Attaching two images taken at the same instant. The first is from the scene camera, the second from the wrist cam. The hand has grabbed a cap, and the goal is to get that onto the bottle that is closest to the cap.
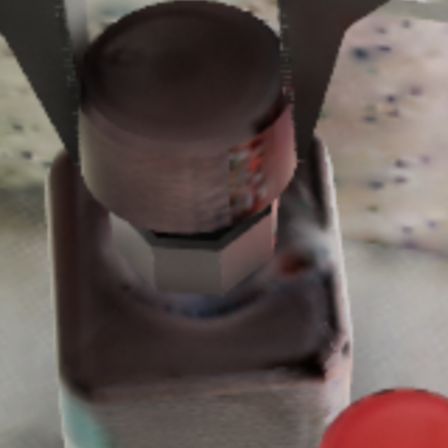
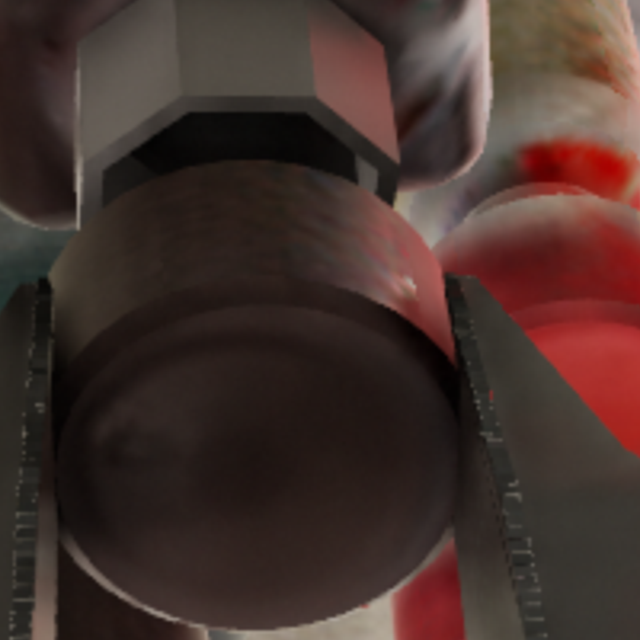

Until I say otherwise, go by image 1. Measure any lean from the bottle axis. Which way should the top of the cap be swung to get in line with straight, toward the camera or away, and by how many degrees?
Toward the camera, 14°
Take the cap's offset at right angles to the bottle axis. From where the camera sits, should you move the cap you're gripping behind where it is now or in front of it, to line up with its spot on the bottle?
Behind
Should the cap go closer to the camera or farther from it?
Farther
